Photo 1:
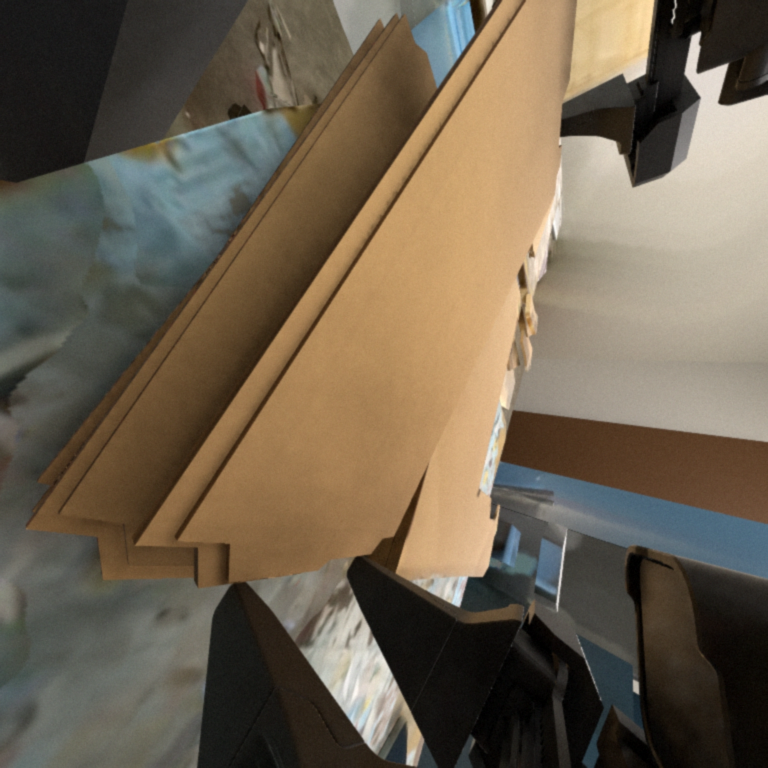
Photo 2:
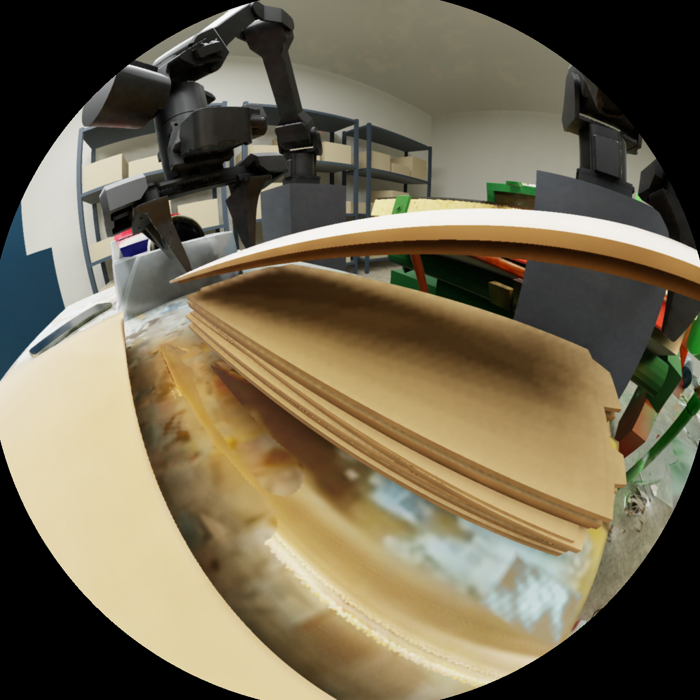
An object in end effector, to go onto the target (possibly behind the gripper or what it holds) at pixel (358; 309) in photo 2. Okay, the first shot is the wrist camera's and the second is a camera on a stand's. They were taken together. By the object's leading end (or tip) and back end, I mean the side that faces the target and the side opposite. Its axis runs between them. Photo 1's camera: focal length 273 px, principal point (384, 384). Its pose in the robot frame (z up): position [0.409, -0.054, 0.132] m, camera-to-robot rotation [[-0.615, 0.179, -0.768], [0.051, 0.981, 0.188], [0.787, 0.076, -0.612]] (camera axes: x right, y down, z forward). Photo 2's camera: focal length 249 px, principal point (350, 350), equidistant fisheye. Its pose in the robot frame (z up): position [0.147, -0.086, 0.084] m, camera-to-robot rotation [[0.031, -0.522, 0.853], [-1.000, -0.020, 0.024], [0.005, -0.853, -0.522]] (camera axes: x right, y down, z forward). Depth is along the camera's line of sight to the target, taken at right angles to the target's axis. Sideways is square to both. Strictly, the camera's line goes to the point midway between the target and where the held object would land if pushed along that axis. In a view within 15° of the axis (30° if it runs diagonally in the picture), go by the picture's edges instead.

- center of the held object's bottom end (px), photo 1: (459, 261)
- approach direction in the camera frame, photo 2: [0.00, 0.85, 0.52]

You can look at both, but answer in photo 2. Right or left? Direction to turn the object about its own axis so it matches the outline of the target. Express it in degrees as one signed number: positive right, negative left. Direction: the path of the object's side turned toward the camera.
0
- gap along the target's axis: 44.7 mm

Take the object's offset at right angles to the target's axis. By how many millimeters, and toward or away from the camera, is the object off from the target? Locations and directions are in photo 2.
8.6 mm toward the camera.

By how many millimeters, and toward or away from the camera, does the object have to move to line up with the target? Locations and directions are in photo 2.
8.6 mm away from the camera.
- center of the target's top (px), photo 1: (378, 273)
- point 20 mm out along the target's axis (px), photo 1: (407, 266)
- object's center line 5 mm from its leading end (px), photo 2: (357, 222)
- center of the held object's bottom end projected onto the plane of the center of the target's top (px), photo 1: (387, 276)
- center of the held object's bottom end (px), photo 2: (359, 232)
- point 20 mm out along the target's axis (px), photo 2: (359, 275)

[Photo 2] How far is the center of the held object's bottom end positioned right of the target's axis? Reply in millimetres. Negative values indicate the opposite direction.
-0.5

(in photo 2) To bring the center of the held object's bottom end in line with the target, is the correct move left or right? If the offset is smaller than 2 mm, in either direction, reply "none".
none

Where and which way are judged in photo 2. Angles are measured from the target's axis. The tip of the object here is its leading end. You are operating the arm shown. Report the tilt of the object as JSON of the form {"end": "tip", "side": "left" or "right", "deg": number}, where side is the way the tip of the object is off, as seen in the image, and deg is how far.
{"end": "tip", "side": "right", "deg": 12}
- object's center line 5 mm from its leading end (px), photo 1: (468, 261)
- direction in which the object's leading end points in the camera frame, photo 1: [-0.77, -0.28, 0.57]
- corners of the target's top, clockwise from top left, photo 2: (181, 294), (284, 263), (603, 355), (641, 529)
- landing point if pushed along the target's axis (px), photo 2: (357, 315)
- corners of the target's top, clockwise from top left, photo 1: (412, 1), (470, 196), (342, 562), (16, 571)

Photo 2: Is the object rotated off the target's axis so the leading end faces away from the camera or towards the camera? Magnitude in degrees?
1 degree towards

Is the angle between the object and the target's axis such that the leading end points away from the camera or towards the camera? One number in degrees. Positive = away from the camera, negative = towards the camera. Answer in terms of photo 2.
-1
